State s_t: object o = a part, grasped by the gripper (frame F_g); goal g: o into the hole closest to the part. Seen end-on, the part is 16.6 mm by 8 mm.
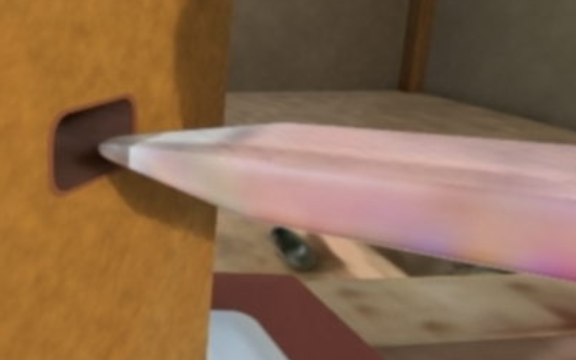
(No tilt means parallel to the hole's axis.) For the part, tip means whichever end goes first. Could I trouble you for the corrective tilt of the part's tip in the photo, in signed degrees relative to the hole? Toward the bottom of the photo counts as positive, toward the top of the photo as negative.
-5°
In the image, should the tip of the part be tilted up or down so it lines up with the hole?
up
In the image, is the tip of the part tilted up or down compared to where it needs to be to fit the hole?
down
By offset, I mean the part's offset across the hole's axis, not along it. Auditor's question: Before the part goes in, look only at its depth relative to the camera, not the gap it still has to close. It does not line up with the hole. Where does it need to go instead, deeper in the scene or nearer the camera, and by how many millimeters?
Deeper in the scene, 2.3 mm
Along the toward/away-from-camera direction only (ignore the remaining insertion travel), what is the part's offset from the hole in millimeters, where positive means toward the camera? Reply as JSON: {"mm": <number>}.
{"mm": 2.3}
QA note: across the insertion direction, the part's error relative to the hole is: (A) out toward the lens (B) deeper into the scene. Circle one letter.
A
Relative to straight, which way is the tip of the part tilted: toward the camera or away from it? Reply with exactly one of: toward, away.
toward
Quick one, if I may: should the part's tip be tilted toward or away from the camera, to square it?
Away
